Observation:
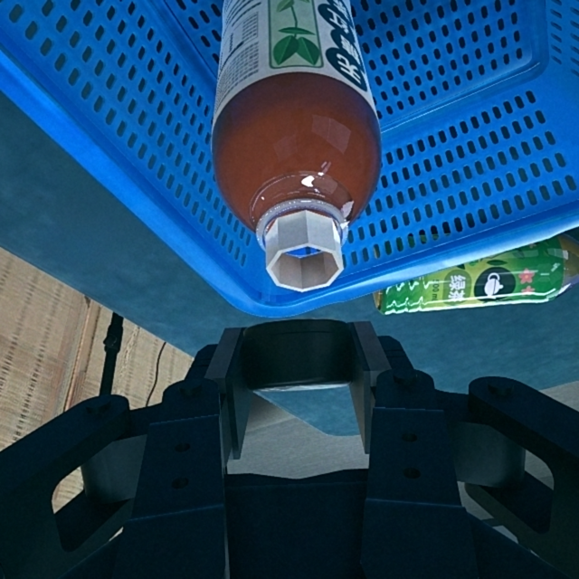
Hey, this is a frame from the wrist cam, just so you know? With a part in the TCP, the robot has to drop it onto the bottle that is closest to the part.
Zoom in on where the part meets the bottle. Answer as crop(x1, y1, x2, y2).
crop(130, 80, 420, 370)
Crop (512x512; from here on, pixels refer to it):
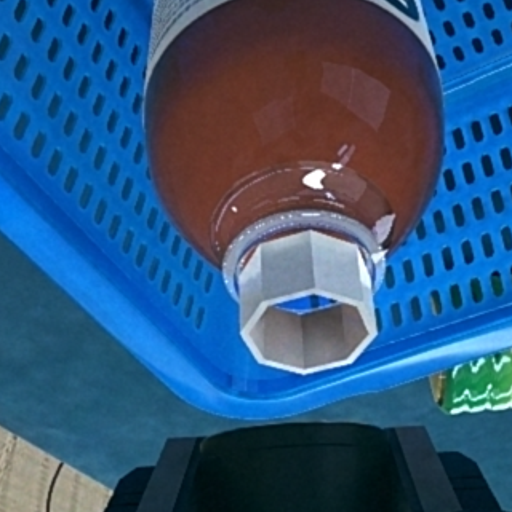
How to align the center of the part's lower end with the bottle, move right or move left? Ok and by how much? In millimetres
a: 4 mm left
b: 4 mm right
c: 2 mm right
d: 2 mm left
b
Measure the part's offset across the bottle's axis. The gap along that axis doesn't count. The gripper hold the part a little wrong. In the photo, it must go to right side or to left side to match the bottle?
Right side
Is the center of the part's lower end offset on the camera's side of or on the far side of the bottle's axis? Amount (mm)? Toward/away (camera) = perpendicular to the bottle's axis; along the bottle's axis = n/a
camera's side, 5 mm
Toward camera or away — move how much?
5 mm away from the camera.
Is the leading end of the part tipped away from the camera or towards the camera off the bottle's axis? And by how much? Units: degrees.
towards, 22°
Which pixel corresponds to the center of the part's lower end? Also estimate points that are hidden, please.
(294, 438)
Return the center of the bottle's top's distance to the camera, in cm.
16.5 cm
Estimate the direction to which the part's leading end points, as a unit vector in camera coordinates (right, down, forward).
[-0.05, -0.97, 0.24]
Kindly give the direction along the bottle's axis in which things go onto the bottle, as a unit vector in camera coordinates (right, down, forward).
[-0.04, -0.81, 0.59]
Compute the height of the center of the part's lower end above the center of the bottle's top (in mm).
25 mm
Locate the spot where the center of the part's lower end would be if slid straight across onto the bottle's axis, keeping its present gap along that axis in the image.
(318, 452)
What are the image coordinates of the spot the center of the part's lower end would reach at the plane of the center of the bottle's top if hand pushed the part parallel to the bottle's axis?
(287, 318)
